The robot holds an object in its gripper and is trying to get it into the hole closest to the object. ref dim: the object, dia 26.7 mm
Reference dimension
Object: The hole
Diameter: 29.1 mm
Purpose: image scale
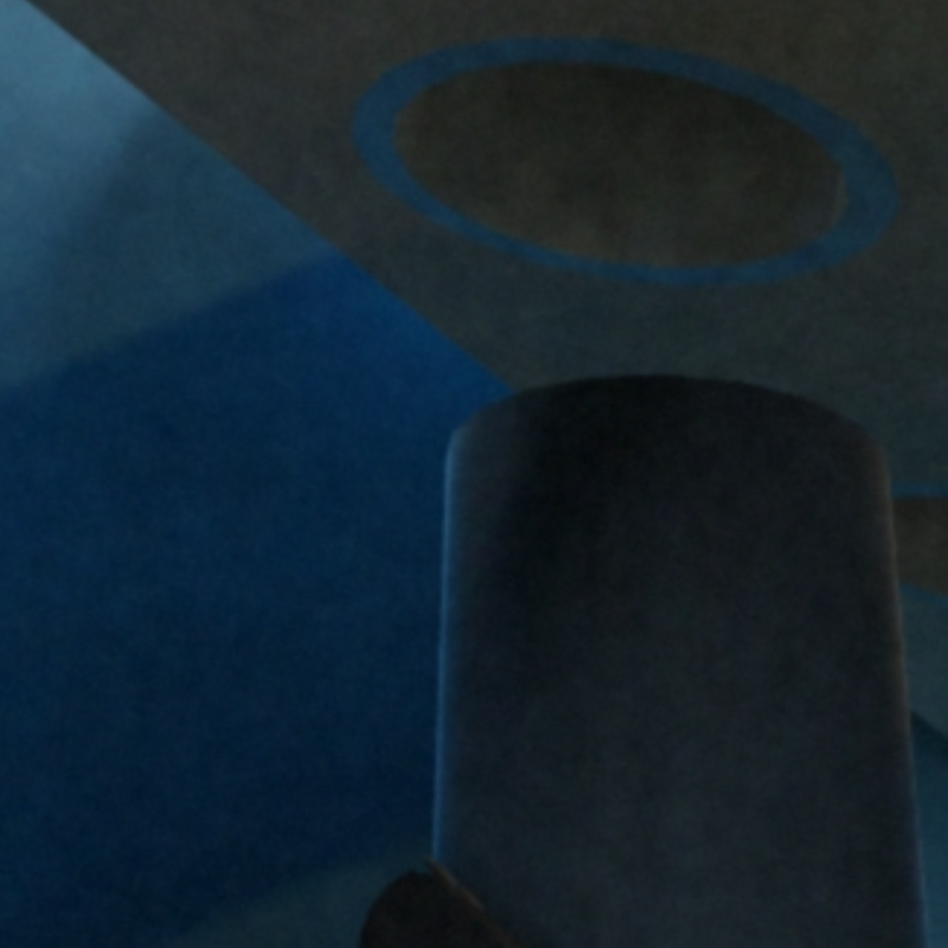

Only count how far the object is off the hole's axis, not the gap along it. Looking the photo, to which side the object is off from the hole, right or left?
Right

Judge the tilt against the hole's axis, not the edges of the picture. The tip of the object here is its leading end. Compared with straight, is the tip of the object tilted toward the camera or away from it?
The tip is tilted 6° away from the camera.

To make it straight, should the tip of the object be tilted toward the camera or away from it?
The tip should be tilted 6° toward the camera.

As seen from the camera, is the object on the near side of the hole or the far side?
far

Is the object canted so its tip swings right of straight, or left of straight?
Left

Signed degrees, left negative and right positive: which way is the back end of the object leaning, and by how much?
+9°
